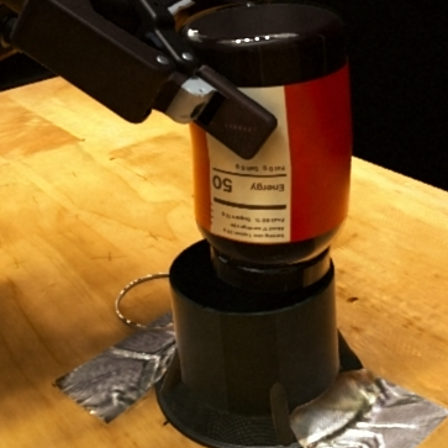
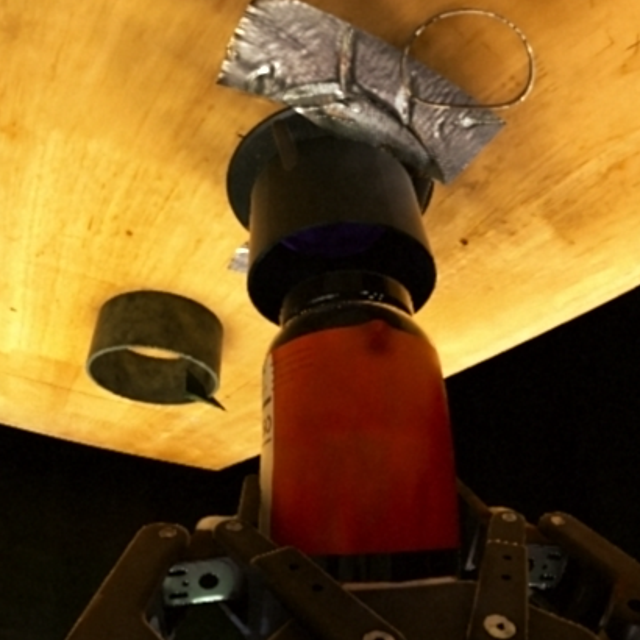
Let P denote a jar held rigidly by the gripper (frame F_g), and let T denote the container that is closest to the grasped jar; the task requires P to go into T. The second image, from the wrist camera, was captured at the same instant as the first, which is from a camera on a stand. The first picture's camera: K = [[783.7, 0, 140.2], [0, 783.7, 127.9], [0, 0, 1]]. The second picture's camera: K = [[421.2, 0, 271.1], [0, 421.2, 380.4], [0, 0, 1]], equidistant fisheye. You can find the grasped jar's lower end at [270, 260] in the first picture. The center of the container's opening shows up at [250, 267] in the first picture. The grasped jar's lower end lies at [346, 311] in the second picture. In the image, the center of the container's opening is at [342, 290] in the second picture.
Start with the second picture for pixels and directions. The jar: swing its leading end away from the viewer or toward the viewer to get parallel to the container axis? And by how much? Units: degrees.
Away, 1 deg
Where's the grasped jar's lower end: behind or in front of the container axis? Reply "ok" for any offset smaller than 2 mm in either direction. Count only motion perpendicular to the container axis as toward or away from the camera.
Behind
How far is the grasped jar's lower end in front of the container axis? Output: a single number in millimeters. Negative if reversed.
-9.8
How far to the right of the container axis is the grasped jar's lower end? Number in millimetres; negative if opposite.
0.6
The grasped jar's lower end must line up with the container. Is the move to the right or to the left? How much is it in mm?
Left, 0.6 mm
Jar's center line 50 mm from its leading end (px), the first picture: [265, 165]
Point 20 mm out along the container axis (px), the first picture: [247, 230]
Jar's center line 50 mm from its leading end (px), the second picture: [353, 422]
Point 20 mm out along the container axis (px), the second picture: [346, 330]
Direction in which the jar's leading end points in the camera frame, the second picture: [0.02, -0.91, 0.41]
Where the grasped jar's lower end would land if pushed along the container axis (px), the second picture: [345, 303]
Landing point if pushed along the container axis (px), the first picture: [270, 267]
